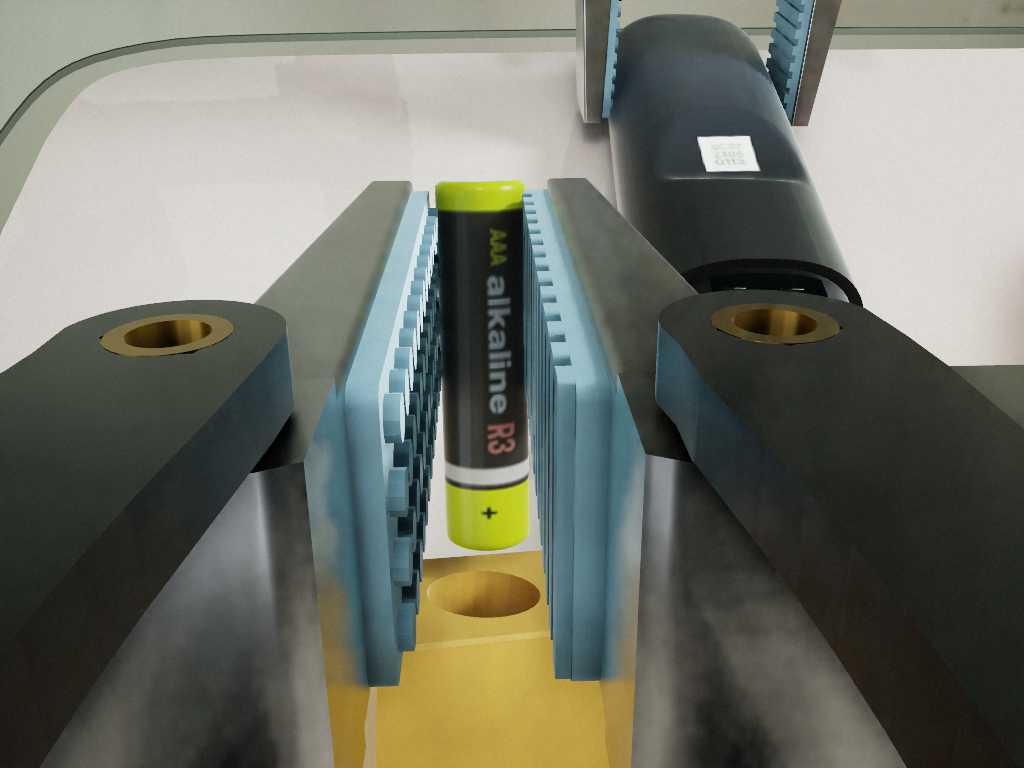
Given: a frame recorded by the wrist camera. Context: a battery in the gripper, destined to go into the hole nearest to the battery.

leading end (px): (488, 544)
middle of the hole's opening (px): (483, 592)
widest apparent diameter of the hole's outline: 113 px
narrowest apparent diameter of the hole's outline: 46 px
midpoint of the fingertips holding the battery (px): (481, 287)
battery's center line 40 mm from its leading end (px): (480, 218)
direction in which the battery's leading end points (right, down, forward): [0.01, 0.97, 0.24]
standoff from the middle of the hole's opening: 3.1 mm
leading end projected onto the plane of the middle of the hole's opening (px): (487, 568)
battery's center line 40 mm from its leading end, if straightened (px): (500, 217)
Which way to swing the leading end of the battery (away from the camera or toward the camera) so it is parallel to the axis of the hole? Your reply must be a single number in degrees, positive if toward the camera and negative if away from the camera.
2
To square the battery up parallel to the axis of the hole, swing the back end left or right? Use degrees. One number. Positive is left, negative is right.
-3
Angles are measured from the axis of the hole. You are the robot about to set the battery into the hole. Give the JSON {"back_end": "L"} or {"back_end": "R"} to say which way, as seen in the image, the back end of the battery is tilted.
{"back_end": "L"}
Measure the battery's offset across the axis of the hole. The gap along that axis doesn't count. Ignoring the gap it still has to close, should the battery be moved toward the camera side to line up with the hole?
Yes
